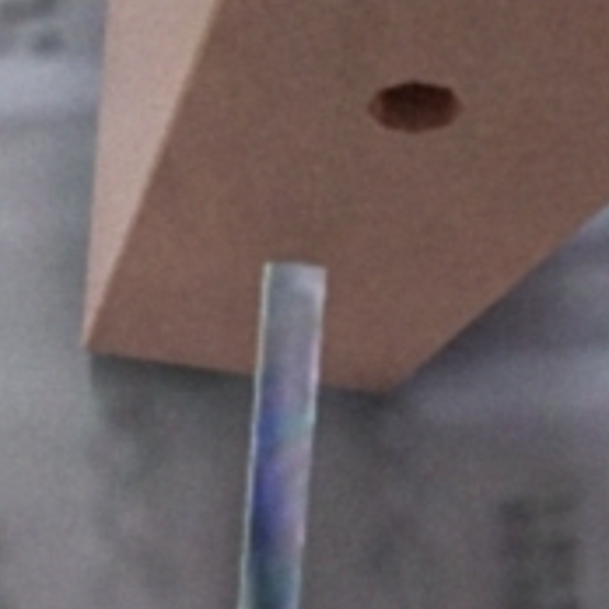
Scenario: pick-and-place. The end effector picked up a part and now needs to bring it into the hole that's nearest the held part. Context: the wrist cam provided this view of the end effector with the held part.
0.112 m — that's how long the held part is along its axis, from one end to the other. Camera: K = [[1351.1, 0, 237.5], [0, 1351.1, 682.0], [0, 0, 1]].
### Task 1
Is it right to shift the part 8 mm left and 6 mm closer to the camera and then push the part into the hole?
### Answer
No. That move goes the wrong way. Swing the part's tail end 17° closer to the camera, pivoting on its leading end. Shift the part 8 mm right and 6 mm closer to the camera. Then push it straight in.
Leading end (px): (295, 266)
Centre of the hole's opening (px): (414, 108)
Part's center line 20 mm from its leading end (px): (275, 523)
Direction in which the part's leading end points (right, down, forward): [0.07, -0.98, -0.19]
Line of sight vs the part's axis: 84°
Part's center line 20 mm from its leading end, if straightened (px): (281, 517)
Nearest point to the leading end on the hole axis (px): (408, 238)
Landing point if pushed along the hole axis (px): (302, 144)
